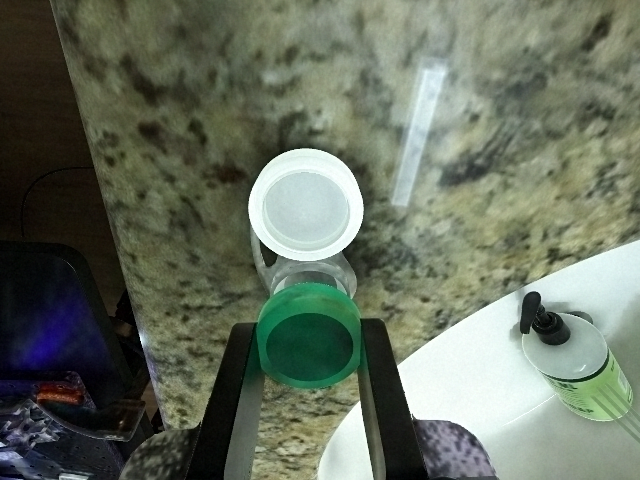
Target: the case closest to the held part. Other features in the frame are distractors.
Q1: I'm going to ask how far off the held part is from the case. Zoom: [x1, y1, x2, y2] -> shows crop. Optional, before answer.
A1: [210, 230, 370, 390]
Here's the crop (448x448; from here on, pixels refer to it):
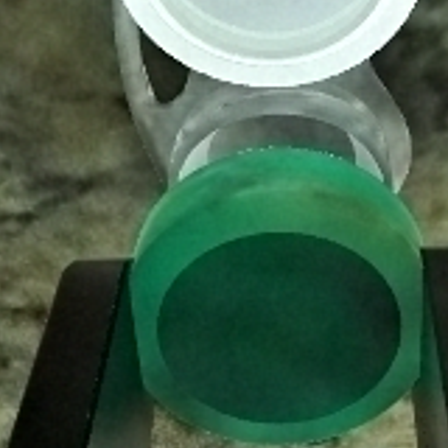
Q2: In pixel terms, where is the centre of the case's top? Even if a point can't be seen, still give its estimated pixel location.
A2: x=280, y=198
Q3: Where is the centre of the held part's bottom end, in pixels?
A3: x=280, y=271
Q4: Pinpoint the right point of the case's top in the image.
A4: x=394, y=200
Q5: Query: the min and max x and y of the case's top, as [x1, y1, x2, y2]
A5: [166, 106, 394, 278]
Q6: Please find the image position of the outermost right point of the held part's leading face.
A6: x=424, y=272
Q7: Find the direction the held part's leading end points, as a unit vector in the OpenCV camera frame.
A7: [-0.03, -0.38, 0.92]
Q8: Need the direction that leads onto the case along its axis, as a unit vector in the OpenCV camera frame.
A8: [-0.01, -0.51, 0.86]
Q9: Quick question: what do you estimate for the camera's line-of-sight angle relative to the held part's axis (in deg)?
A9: 38.8°
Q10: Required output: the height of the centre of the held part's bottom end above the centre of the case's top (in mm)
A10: 11.5 mm
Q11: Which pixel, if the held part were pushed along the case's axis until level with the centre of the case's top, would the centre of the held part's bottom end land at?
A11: x=281, y=197
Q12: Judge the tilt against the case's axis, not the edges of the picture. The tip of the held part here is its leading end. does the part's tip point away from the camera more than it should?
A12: yes
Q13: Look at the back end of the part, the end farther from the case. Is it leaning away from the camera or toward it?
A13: Toward it
